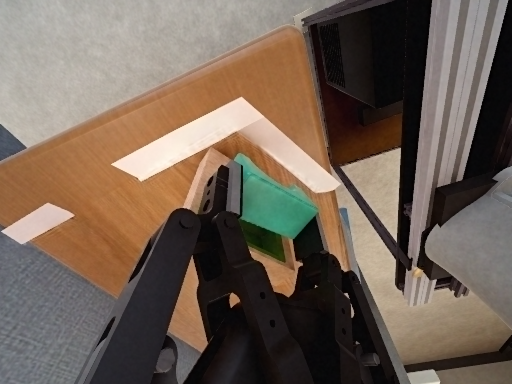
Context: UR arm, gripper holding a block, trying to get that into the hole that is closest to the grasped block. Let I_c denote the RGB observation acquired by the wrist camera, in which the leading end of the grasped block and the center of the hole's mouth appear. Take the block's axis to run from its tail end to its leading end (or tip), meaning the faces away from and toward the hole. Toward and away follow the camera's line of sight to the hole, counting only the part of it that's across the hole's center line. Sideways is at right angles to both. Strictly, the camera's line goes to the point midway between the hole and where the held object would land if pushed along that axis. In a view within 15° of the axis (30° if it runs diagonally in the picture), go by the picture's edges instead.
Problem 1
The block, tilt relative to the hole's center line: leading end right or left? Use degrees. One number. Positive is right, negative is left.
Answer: 6
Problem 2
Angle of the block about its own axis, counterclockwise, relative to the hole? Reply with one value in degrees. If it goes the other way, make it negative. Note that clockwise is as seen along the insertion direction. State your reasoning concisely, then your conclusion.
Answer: Across its leading end, its midline runs from [217, 198] to [285, 227]
Matched to the hole, that would run from [217, 194] to [287, 231]
So it's rolled about 9° counterclockwise
Answer: 9
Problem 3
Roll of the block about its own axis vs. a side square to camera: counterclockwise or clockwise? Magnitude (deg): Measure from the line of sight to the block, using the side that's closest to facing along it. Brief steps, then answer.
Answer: Across its leading end, its midline runs from [217, 198] to [285, 227]
Square to the camera, that would run from [221, 187] to [289, 241]
So it's rolled about 35° counterclockwise
Answer: Counterclockwise, 35°
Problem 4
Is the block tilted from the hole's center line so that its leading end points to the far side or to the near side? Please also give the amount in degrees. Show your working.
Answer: If it were straight, the block would be seen about 59° from end-on
It's seen about 67° from end-on
Its tail end leans 67 - 59 = 8° to the far side, so its leading end points to the near side
Answer: Near side, 8°
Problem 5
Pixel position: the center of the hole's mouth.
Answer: [245, 224]
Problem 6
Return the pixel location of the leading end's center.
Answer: [255, 214]
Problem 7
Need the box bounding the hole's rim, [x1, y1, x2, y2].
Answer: [205, 192, 279, 256]
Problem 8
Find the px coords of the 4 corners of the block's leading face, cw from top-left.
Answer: [215, 186], [278, 215], [293, 240], [220, 212]
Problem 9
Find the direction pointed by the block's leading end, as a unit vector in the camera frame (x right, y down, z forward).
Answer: [-0.57, 0.76, 0.30]
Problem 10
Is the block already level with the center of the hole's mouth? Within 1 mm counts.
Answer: No
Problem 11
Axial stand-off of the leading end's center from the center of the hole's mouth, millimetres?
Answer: 14.8 mm
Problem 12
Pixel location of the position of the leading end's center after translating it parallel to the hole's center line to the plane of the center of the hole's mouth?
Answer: [242, 226]
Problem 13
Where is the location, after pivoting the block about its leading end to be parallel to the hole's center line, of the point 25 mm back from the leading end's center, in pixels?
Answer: [278, 190]
